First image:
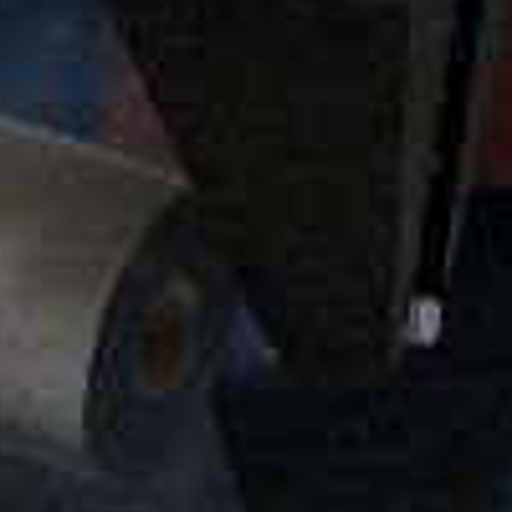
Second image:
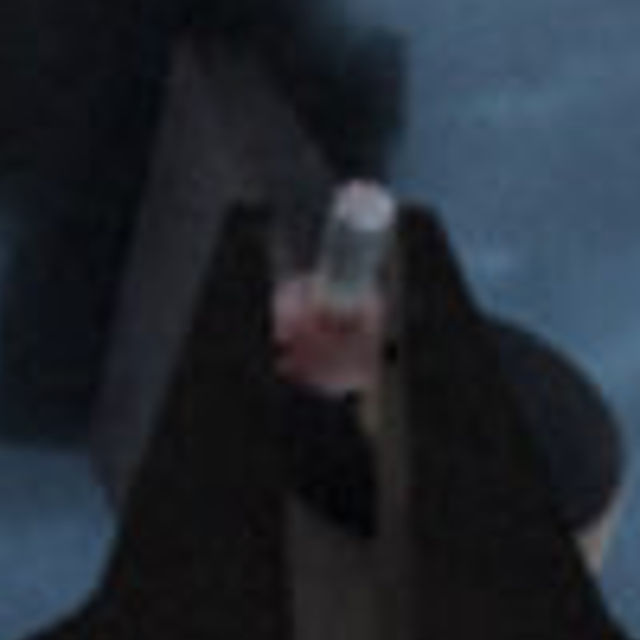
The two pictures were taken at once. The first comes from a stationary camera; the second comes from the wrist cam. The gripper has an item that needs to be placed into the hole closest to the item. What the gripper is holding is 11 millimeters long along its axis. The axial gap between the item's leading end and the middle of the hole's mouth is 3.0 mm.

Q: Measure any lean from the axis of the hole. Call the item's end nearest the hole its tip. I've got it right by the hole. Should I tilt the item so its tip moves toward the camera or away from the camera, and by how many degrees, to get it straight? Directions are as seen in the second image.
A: Tip toward the camera, 13.9°

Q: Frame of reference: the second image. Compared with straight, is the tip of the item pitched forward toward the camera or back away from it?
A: The tip is pitched back away from the camera.
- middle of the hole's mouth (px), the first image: (166, 337)
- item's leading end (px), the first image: (261, 306)
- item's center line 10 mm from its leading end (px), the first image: (419, 320)
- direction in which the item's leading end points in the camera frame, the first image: [-0.90, -0.08, 0.42]
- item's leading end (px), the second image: (326, 353)
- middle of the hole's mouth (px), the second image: (433, 423)
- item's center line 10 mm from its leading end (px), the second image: (360, 215)
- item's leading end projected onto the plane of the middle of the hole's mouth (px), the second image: (314, 404)
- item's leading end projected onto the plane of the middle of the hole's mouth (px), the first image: (215, 290)
